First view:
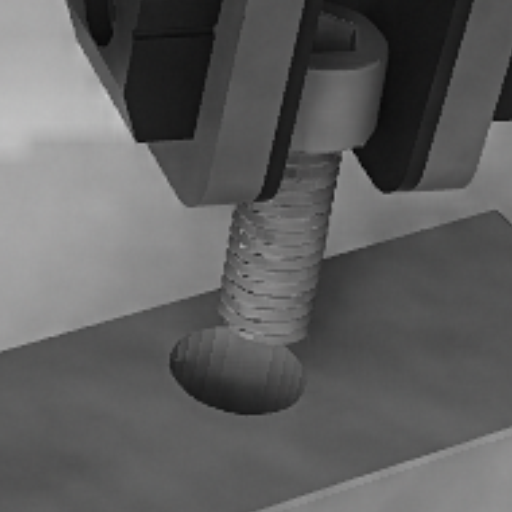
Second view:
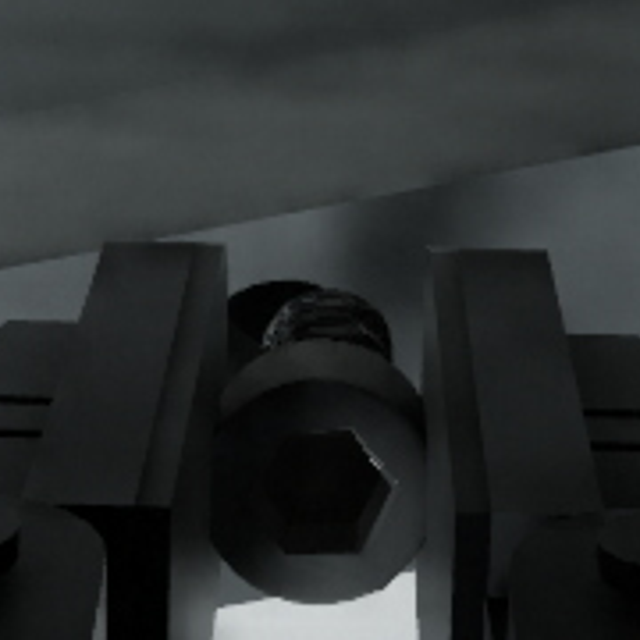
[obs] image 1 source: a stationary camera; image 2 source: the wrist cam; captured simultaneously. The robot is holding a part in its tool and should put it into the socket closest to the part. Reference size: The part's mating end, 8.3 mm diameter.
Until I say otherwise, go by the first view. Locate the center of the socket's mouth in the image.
(238, 370)

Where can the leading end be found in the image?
(263, 319)

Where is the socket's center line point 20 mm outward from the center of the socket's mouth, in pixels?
(278, 185)

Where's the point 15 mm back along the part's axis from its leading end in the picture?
(289, 169)

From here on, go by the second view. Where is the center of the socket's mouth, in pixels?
(286, 365)

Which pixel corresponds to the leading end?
(328, 350)

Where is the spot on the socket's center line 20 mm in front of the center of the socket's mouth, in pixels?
(267, 496)

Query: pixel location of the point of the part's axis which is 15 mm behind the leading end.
(322, 420)

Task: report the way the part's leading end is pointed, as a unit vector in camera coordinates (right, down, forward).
[-0.03, -0.12, 0.99]

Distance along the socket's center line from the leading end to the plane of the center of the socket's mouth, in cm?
0.34 cm

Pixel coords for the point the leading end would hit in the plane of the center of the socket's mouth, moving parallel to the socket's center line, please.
(330, 330)

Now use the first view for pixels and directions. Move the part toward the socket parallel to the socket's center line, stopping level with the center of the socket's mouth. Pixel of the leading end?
(257, 349)

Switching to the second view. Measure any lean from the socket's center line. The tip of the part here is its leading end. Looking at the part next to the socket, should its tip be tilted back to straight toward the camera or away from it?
Its tip should be tilted back toward the camera.

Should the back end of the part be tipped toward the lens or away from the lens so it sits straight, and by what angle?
Away from the lens, 6°

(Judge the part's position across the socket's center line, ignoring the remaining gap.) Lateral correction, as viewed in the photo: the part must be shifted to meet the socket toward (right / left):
Left

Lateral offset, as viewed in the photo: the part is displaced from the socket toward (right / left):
Right

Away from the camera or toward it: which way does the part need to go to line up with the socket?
away

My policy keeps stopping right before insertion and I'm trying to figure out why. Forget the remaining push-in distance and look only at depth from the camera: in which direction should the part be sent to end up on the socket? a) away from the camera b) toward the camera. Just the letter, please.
a

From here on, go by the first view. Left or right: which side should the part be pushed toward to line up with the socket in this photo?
left

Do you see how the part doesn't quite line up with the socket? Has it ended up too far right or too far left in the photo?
It's ended up too far right.
